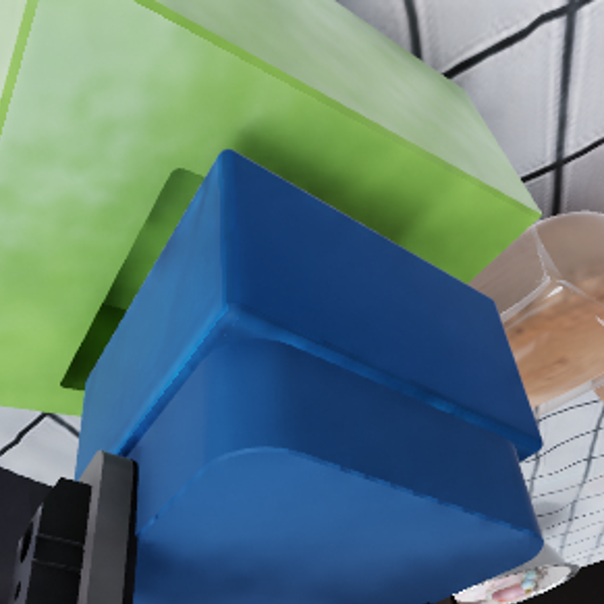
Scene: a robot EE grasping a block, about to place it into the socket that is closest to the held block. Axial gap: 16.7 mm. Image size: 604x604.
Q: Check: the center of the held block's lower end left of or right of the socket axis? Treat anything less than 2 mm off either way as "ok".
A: right
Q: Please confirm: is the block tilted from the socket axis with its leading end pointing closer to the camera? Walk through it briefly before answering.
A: If it were straight, the block would be seen about 53° from end-on
It's seen about 46° from end-on
Its back end leans 53 - 46 = 7° closer to the camera, so its leading end points farther from the camera
Answer: no
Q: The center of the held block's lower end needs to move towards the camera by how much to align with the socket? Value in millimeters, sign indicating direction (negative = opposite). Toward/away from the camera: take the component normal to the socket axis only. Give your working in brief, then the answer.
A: Leading end at (276, 342), socket at (232, 326)
Gap along the axis ≈ 16.7 mm
Pushed straight in, it lands at (257, 284)
Its miss has a component of 31.4 px closer to the camera
Scale that way ≈ 2.9 px/mm
Offset = 31.4 / 2.9 = 10.8 mm
Answer: -10.8
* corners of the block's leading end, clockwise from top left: (223, 140), (497, 298), (306, 456), (84, 380)
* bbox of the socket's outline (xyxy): [58, 165, 419, 419]
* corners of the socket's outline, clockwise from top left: (174, 165), (419, 262), (265, 419), (58, 387)
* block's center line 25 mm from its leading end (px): (284, 436)
